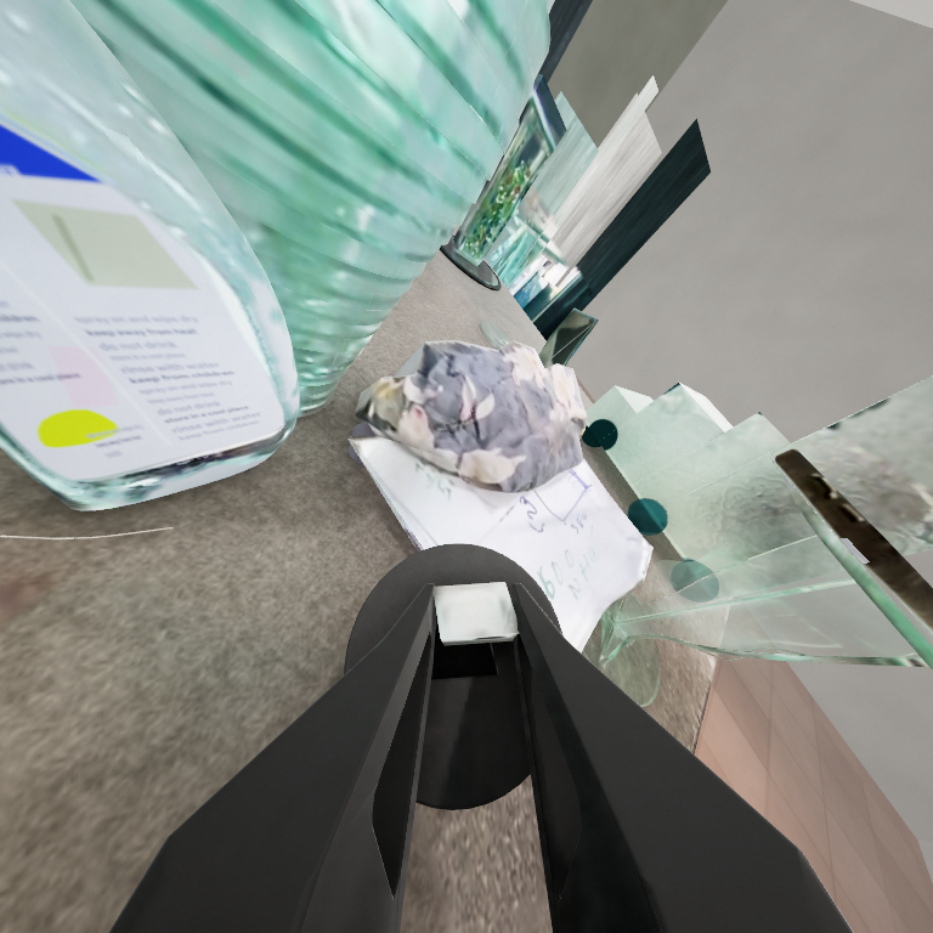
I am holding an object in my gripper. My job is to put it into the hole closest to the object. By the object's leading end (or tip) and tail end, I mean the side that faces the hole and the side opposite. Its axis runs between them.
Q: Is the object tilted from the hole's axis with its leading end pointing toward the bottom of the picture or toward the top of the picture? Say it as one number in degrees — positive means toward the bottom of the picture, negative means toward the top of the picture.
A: 0.8
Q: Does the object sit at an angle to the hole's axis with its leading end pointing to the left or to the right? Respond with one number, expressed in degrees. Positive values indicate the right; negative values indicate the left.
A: -1.4
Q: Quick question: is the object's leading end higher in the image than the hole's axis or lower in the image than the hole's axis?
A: Higher
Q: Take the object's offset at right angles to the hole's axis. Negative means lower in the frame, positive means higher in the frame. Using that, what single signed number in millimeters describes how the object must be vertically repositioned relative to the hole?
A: -9.0 mm
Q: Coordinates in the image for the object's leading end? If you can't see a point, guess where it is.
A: (474, 619)
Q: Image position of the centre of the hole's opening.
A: (455, 648)
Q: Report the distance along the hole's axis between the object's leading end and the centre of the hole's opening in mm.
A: Hard to tell from nearly end-on: about 0 to 7 mm. A look from the side would settle it.
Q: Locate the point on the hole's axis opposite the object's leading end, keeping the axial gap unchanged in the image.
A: (455, 647)
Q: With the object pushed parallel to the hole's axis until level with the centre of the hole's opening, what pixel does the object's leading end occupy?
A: (474, 619)
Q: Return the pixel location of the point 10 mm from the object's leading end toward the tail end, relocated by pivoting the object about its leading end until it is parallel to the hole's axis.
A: (474, 613)
